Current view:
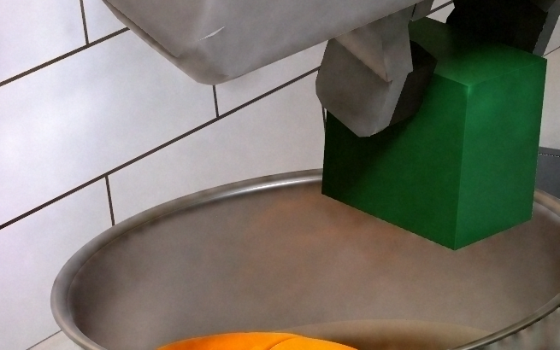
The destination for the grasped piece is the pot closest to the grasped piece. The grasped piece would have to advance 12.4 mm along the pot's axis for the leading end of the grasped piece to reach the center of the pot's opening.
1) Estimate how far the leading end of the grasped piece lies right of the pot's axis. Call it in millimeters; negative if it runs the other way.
+24.3
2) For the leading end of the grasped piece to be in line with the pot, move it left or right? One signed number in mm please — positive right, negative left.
-24.3
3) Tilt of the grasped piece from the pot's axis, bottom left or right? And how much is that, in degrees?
left, 9°
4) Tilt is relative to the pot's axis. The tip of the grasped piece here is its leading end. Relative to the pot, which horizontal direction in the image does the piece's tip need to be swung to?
Right
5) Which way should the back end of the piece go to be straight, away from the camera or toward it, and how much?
Away from the camera, 3 degrees.
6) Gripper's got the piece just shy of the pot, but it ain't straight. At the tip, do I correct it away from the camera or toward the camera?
Toward
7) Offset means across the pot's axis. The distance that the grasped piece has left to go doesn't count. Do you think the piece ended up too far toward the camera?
Yes
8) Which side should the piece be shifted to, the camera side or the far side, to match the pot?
The far side, 4.8 mm.
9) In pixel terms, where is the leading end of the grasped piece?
(425, 206)
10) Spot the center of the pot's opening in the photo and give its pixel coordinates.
(320, 261)
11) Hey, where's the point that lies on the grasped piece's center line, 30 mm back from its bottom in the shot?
(436, 78)
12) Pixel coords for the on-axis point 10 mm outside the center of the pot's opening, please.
(315, 219)
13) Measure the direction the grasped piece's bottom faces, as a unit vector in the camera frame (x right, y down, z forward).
[-0.04, 0.92, 0.38]
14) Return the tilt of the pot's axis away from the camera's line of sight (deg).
68°
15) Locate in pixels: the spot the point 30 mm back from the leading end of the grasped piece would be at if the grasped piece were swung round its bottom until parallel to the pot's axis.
(413, 76)
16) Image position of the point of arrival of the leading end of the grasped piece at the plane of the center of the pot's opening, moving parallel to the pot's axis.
(430, 258)
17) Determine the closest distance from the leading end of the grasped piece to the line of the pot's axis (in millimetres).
24.8 mm
